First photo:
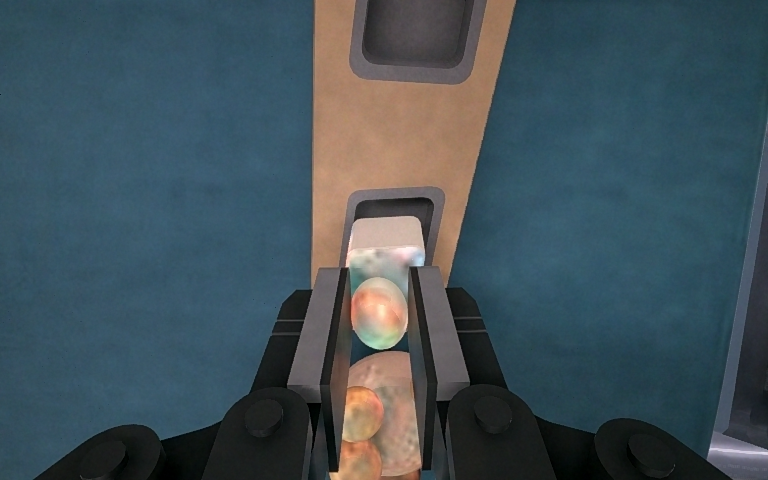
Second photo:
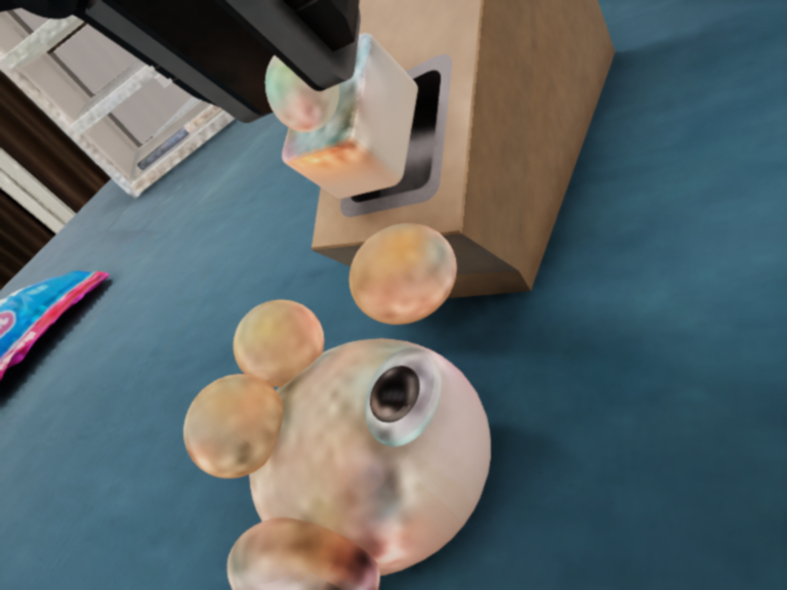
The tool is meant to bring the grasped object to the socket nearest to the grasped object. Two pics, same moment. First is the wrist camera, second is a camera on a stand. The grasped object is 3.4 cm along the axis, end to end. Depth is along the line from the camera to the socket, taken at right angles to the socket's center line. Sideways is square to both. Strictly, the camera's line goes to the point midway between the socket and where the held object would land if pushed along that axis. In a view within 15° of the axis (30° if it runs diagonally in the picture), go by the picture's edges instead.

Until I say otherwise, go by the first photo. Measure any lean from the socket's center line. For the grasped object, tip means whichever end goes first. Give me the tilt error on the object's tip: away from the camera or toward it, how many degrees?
Away from the camera, 4°

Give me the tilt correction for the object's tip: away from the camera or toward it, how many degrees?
Toward the camera, 4°

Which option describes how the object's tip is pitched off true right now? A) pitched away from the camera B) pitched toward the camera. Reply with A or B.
A

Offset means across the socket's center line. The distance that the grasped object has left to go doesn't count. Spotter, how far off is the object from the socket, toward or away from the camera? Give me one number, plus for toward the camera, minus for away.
-2.8 mm

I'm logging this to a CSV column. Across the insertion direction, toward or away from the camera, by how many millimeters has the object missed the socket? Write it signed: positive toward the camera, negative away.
-2.8

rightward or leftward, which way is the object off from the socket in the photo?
leftward
